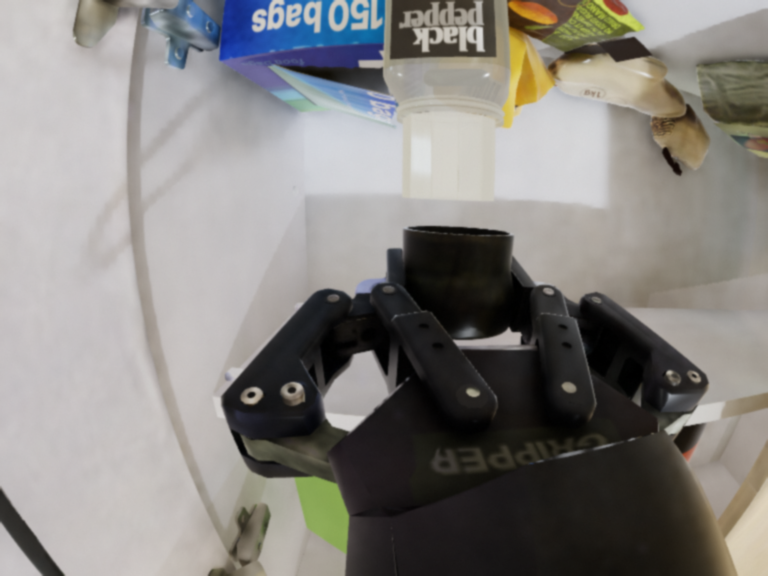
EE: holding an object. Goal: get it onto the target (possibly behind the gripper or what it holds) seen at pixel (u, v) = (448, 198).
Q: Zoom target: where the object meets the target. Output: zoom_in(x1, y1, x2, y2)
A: zoom_in(330, 120, 580, 370)
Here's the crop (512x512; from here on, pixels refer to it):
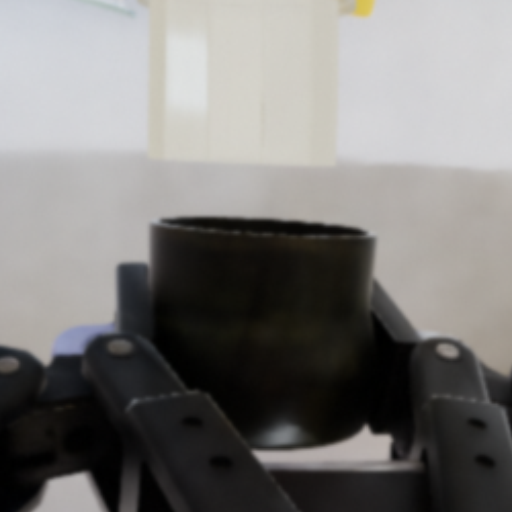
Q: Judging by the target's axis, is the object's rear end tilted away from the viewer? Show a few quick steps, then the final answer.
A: Leading end at (263, 224)
30 mm back along its center line: (256, 367)
If it were straight, that would be at (256, 365)
The difference has a component of 1.9 px toward the viewer
At about 1.43 px/mm, that's 1.9 / 1.43 = 1.3 mm
Its rear end leans asin(1.3 / 30) = 2° that way, so its leading end points away from the viewer
So: No
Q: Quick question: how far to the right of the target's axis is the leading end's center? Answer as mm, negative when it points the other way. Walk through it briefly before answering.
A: Leading end at (263, 224), target at (242, 160)
Gap along the axis ≈ 12.4 mm
Pushed straight on, it lands at (266, 163)
Its miss has a component of 23.3 px to the right
Scale that way ≈ 4.74 px/mm
Offset = 23.3 / 4.74 = 4.9 mm
So: 4.9
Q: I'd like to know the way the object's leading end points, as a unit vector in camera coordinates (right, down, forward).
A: [0.01, -0.97, -0.24]
